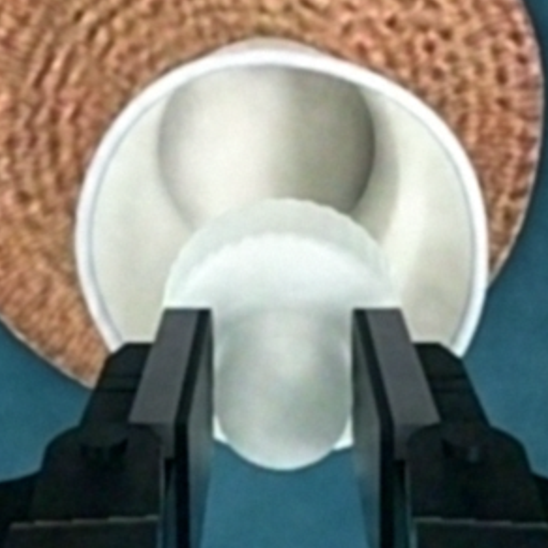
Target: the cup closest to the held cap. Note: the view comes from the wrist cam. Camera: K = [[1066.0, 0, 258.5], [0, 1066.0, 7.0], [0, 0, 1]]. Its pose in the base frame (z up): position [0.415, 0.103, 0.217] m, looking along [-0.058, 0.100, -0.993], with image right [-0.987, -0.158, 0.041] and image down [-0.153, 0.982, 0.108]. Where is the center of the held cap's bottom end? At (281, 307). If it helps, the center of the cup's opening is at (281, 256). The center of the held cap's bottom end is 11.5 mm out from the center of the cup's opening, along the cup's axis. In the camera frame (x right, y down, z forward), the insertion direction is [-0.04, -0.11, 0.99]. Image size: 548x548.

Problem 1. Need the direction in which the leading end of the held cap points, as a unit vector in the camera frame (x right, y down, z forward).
[0.01, -0.23, 0.97]

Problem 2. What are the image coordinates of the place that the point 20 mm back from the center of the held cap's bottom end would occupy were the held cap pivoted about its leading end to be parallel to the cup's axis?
(290, 360)

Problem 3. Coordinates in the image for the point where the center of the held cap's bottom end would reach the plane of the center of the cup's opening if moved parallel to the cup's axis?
(277, 281)

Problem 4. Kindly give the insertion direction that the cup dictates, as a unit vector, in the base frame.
[0.00, 0.00, -1.00]

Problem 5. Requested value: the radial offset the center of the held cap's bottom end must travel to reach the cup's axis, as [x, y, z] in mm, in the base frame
[0.0, -4.6, 0.0]

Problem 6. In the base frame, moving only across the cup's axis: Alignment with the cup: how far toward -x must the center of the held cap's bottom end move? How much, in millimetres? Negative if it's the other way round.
0.0

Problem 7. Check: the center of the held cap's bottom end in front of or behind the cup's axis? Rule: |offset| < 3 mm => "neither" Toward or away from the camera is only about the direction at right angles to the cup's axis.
Behind

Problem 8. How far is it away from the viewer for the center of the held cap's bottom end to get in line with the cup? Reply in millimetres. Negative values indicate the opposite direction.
-4.3

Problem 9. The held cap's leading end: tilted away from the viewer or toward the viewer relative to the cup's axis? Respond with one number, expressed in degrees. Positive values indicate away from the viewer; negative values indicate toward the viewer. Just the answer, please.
-6

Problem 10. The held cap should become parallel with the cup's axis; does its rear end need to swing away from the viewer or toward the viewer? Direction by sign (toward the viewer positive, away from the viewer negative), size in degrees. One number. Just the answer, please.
6

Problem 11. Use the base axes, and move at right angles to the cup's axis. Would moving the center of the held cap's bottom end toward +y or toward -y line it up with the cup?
-y

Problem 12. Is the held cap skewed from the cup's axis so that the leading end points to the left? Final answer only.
No
